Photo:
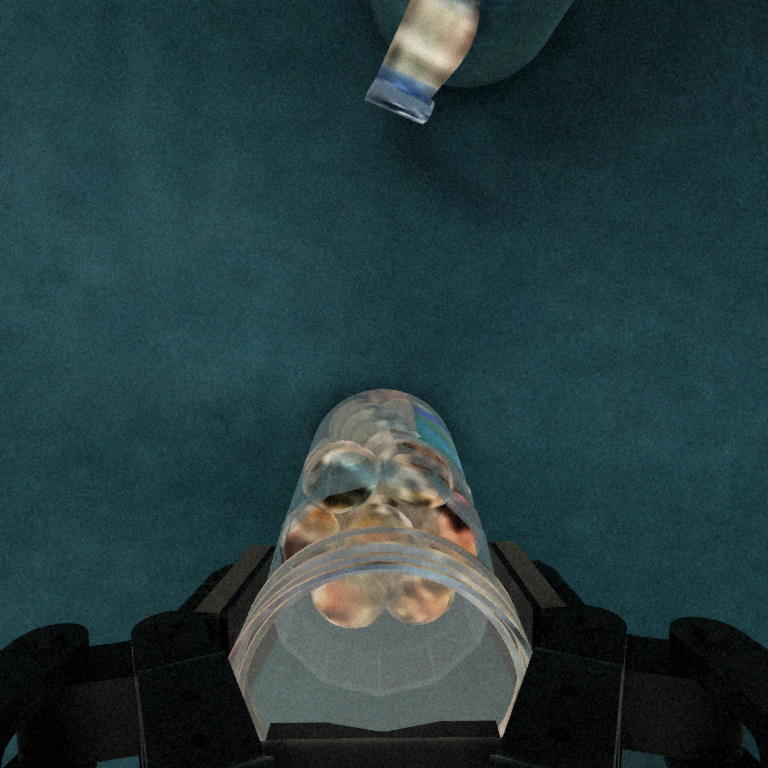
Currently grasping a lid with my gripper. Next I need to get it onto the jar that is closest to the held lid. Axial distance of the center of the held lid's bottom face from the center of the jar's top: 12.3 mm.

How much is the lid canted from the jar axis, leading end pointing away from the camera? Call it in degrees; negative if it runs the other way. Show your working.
Leading end at [382, 662]
10 mm back along its center line: [384, 693]
If it were straight, that would be at [384, 695]
The difference has a component of 1.6 px towards the camera
At about 5.23 px/mm, that's 1.6 / 5.23 = 0.3 mm
Its back end leans asin(0.3 / 10) = 2° that way, so its leading end points away from the camera
So: 2

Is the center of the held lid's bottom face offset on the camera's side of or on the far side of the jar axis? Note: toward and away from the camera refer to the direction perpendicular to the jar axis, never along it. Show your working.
Leading end at [382, 662], jar at [381, 589]
Gap along the axis ≈ 12.3 mm
Pushed straight on, it lands at [381, 628]
Its miss has a component of 39.6 px away from the camera
Scale that way ≈ 4.45 px/mm
Offset = 39.6 / 4.45 = 8.9 mm
So: far side
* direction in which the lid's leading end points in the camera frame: [-0.02, -0.10, 0.99]
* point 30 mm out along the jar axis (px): [386, 675]
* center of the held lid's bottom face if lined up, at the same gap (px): [383, 618]
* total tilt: 2 degrees
